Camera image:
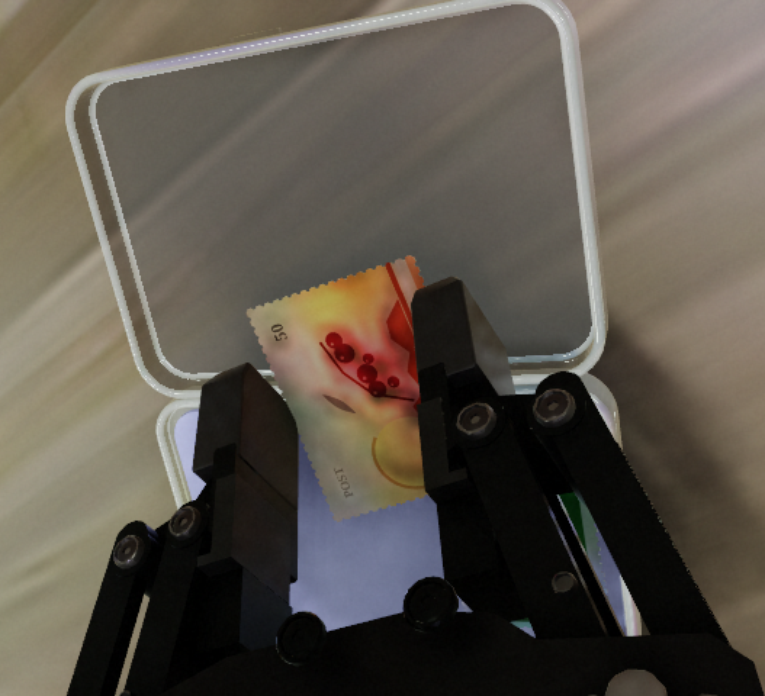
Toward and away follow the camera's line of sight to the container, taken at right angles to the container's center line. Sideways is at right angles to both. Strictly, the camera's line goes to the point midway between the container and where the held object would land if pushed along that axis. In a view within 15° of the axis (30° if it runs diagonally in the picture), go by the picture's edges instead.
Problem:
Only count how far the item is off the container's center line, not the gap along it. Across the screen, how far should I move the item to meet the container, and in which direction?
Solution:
2.6 mm to the left
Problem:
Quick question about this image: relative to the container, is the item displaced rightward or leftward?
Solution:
It's displaced rightward.
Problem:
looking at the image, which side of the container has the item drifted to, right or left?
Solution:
right
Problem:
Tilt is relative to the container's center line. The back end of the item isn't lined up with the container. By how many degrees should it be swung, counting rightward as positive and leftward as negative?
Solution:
-3°
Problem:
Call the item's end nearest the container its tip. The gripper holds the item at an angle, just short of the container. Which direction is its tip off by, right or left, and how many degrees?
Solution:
Left, 3 degrees
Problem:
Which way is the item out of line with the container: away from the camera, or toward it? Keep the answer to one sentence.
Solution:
It is out of line toward the camera.
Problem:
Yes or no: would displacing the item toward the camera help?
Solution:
No
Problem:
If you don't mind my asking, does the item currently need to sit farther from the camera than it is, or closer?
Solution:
farther
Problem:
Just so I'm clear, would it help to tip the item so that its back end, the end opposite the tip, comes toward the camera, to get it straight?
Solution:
No
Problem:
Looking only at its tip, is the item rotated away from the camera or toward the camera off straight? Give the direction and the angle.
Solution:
Away from the camera, 6°
